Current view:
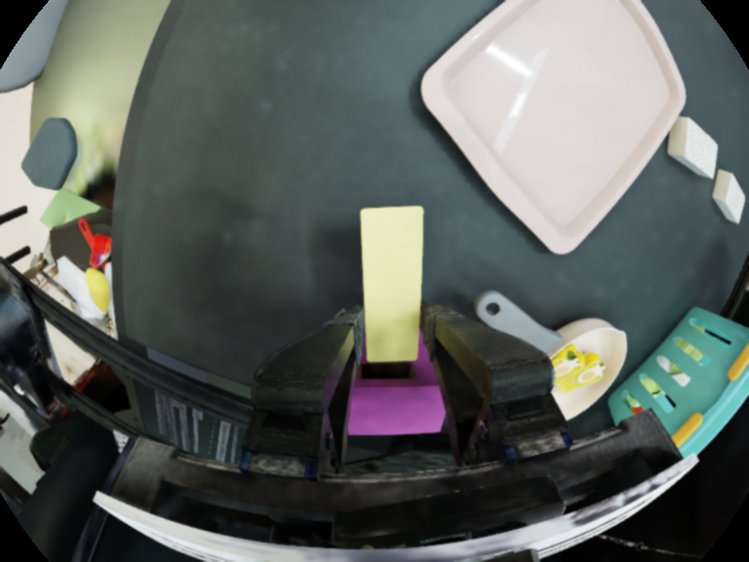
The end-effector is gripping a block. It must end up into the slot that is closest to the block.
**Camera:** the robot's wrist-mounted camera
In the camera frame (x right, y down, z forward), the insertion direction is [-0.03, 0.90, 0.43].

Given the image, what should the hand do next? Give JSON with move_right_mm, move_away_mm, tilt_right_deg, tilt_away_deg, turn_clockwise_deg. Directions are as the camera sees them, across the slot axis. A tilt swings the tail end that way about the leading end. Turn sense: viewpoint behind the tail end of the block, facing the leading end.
{"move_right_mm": -2.0, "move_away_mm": 1.5, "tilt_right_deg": 4, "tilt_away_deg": -5, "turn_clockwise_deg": -2}
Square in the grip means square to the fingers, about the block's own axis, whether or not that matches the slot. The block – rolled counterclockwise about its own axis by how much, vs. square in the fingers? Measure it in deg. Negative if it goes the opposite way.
-1
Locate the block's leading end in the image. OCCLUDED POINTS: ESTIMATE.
(391, 357)
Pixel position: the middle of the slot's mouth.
(387, 370)
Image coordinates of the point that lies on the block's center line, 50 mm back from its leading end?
(391, 264)
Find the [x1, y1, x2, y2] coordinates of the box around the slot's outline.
[361, 363, 413, 378]
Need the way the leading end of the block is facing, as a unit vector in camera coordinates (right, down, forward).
[0.03, 0.94, 0.34]
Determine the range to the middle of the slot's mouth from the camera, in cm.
16.5 cm
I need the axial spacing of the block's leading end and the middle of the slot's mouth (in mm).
11.6 mm
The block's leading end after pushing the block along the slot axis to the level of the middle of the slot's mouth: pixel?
(390, 372)
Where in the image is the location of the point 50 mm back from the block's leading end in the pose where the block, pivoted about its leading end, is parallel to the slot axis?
(398, 268)
